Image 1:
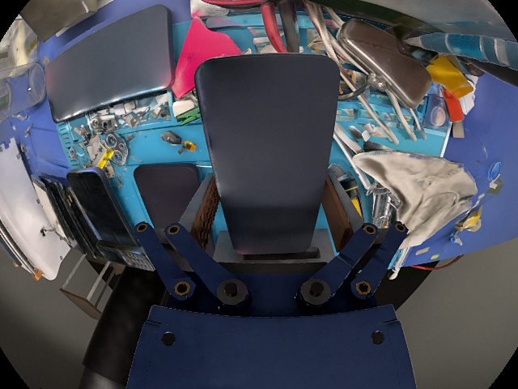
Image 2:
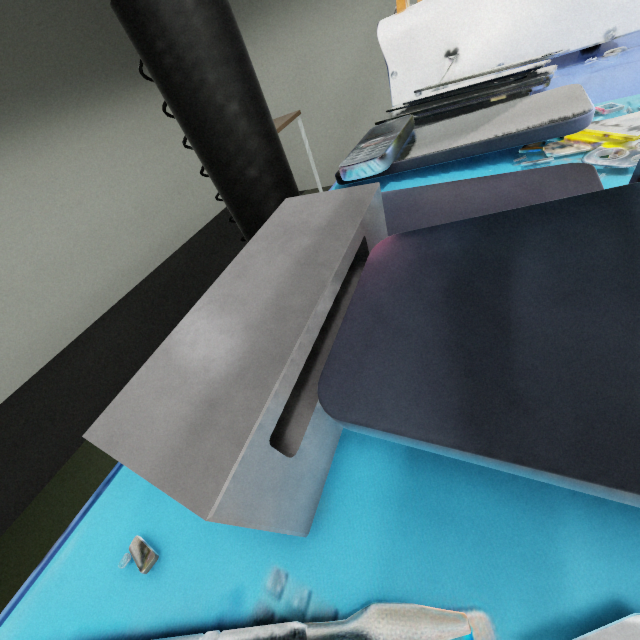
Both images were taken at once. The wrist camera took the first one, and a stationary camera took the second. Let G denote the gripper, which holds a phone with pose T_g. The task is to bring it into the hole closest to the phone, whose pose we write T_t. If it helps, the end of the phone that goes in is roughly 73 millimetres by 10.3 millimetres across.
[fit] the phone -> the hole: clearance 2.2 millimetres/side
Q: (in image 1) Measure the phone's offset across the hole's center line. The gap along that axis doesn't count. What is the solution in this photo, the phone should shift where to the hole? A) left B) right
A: B

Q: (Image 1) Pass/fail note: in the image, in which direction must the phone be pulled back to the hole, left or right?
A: Right

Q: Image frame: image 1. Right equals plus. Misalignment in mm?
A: -8.8 mm

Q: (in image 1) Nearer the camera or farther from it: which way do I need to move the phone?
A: Nearer the camera.

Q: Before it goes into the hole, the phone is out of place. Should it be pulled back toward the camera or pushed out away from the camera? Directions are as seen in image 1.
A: Pulled back

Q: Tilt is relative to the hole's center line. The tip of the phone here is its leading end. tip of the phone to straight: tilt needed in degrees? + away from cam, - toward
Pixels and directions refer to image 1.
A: -9.1°

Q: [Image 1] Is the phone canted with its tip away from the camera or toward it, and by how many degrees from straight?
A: Tip away from the camera, 9.1°
